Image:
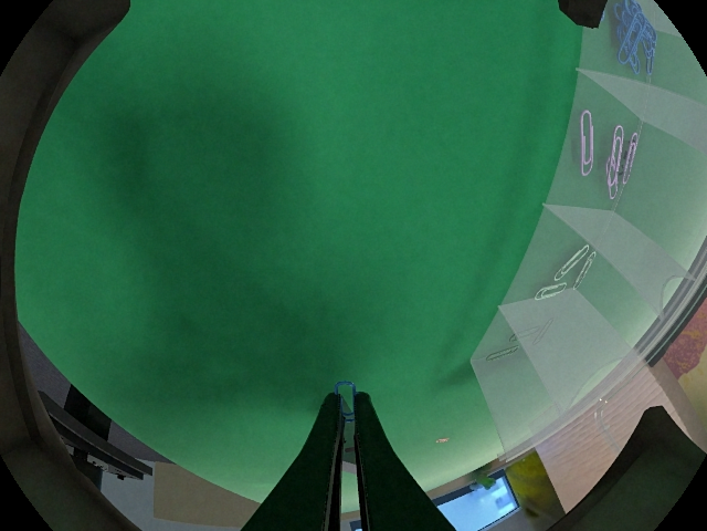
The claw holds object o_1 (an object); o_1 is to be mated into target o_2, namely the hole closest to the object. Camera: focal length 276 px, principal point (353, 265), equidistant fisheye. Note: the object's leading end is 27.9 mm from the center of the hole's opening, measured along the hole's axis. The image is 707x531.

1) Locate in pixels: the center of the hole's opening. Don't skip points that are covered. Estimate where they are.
(354, 448)
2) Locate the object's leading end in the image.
(348, 421)
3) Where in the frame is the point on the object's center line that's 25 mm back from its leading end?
(346, 387)
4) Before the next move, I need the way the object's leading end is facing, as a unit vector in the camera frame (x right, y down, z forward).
[0.01, 0.87, 0.49]
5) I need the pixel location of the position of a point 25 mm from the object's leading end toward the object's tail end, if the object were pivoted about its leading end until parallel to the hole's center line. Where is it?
(348, 396)
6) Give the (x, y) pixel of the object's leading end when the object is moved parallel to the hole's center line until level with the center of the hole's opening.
(348, 439)
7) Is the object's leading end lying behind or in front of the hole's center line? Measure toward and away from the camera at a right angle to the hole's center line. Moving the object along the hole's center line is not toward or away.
Behind
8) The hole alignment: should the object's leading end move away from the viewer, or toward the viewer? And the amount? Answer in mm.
Toward, 5 mm
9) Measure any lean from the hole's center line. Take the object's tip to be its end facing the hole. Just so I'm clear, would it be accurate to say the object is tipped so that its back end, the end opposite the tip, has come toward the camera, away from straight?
No
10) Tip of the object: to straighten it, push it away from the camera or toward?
Away
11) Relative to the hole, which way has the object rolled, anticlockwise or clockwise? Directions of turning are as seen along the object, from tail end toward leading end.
Clockwise
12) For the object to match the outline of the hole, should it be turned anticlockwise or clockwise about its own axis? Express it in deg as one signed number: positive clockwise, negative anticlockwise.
-12
